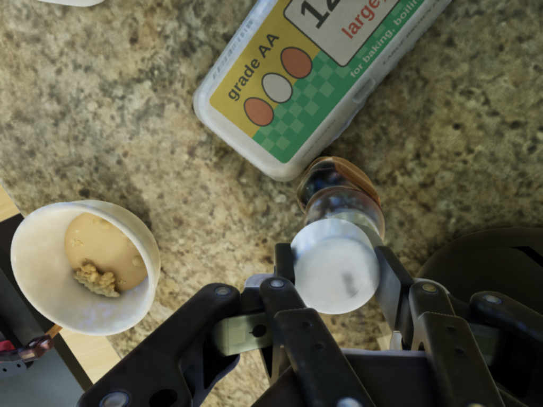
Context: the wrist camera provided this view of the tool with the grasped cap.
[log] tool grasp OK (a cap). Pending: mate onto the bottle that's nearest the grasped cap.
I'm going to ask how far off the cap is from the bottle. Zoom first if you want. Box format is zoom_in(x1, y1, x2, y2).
zoom_in(230, 130, 420, 320)
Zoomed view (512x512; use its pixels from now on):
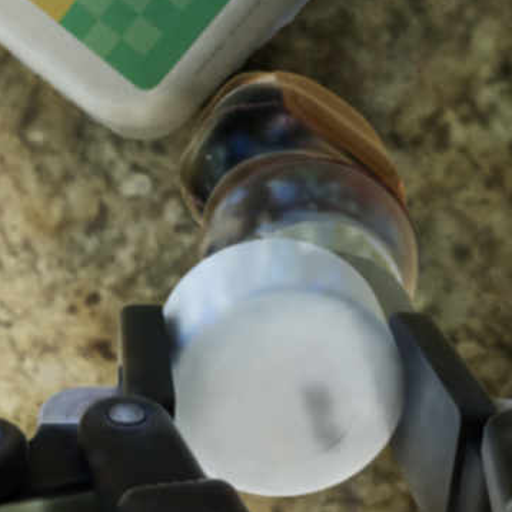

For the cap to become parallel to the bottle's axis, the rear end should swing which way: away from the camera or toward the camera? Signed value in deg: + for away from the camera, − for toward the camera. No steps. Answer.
0

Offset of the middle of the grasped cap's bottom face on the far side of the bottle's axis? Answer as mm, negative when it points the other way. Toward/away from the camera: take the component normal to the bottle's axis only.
-7.9

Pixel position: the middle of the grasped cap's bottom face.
[269, 343]

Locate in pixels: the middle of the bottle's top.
[324, 333]

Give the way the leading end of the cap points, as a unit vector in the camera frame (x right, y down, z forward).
[0.03, -0.31, 0.95]

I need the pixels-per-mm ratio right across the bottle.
5.2

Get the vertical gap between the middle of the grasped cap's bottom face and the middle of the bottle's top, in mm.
15.9 mm

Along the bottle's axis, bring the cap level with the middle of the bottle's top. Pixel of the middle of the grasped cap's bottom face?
[265, 306]

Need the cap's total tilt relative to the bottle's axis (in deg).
4 deg
